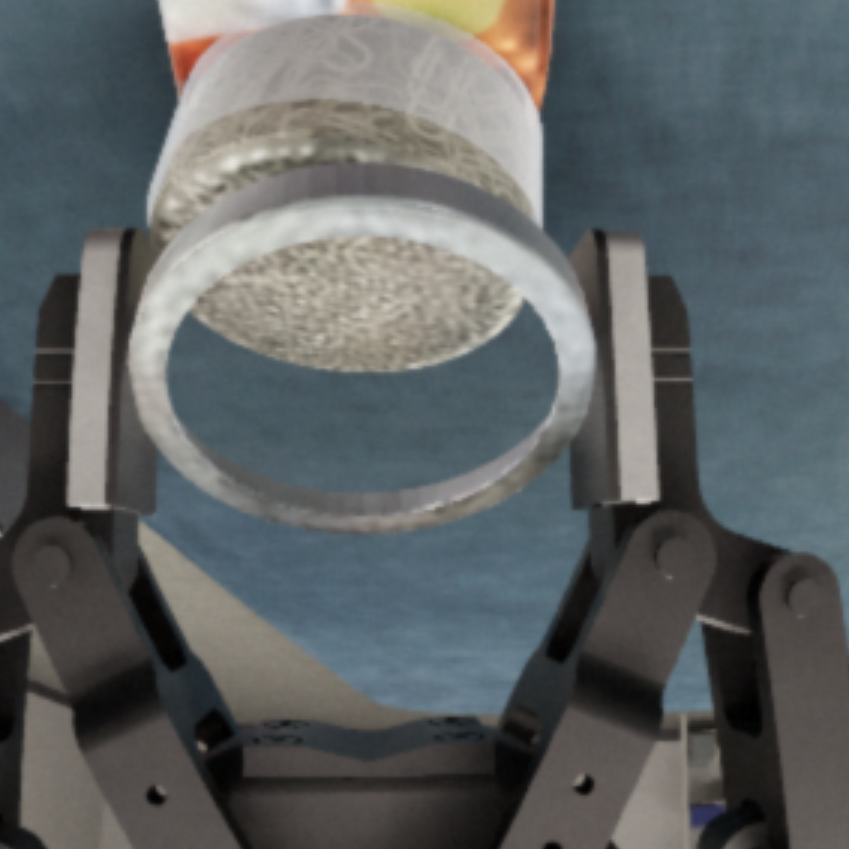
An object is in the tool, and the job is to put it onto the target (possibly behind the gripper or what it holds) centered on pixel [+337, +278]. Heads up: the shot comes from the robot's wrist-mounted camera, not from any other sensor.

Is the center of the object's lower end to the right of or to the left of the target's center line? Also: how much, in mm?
right, 5.0 mm

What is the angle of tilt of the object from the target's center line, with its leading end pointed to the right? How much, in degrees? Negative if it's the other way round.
-4

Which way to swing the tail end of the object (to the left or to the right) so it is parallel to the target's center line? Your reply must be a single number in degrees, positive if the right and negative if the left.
-4

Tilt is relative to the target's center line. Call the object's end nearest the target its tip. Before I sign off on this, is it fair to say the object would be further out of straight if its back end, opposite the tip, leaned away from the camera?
No

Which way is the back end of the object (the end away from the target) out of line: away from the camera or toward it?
Toward it
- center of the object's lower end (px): (362, 356)
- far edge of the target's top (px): (327, 374)
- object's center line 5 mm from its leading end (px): (362, 382)
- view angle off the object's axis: 44 deg
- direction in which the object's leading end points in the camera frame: [-0.10, -0.72, 0.69]
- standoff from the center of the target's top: 12.5 mm
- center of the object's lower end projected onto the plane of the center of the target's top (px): (371, 282)
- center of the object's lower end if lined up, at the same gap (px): (326, 352)
